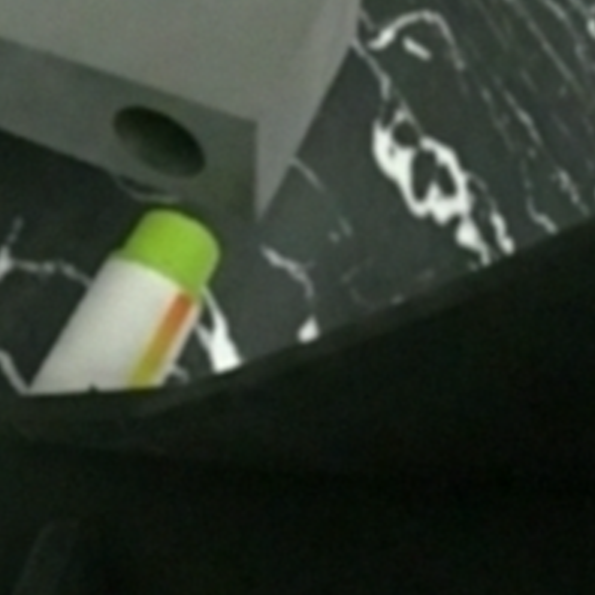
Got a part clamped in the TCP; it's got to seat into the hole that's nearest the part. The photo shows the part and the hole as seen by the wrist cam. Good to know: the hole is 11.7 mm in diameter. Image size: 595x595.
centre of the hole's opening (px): (158, 143)
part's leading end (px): (182, 235)
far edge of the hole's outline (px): (146, 165)
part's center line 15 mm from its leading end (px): (115, 353)
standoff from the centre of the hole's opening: 9.5 mm
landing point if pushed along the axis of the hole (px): (220, 169)
